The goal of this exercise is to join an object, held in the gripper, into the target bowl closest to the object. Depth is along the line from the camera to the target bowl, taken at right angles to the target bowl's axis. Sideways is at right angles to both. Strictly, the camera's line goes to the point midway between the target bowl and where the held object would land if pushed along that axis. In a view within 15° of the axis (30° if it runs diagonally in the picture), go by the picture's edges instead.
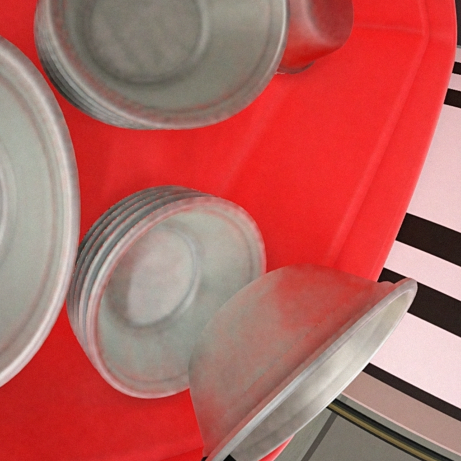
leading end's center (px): (256, 326)
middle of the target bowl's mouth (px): (194, 310)
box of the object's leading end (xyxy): [191, 264, 311, 377]
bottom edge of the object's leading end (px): (204, 376)
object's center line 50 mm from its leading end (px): (316, 389)
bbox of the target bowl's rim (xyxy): [97, 208, 262, 391]
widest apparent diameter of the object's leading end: 151 px
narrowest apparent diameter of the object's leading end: 68 px
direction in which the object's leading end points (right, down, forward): [-0.65, -0.59, 0.48]
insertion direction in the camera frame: [-0.78, -0.38, 0.49]
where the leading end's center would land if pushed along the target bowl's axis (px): (208, 294)
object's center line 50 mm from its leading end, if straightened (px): (329, 371)
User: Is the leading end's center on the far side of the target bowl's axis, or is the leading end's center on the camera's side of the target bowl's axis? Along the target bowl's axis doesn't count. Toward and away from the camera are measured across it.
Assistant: far side
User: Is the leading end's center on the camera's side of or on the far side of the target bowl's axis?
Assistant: far side
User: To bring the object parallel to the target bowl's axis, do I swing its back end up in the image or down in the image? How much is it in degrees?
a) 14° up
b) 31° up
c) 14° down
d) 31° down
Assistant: a
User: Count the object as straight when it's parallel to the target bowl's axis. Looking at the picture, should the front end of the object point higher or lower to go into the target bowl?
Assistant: lower
